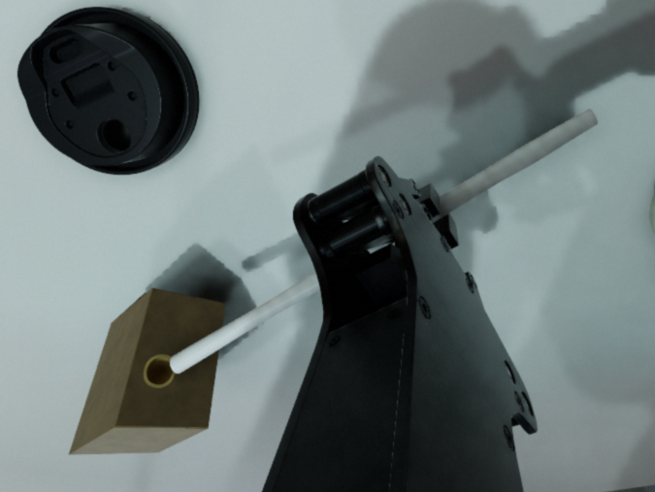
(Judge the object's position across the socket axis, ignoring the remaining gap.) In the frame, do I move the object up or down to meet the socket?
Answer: up
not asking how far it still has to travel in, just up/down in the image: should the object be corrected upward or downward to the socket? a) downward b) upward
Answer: b
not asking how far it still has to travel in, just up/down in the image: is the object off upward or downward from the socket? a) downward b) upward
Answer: a
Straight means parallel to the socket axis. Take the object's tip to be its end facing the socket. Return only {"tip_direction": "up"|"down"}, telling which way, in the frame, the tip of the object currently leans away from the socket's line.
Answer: {"tip_direction": "down"}
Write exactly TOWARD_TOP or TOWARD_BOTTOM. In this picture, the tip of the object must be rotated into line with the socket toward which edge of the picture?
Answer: TOWARD_TOP
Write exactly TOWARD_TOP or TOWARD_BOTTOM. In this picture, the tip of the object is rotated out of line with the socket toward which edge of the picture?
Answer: TOWARD_BOTTOM
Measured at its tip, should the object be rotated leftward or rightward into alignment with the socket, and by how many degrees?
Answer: Rightward, 17.5°
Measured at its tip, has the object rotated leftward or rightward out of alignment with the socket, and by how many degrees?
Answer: Leftward, 17.5°
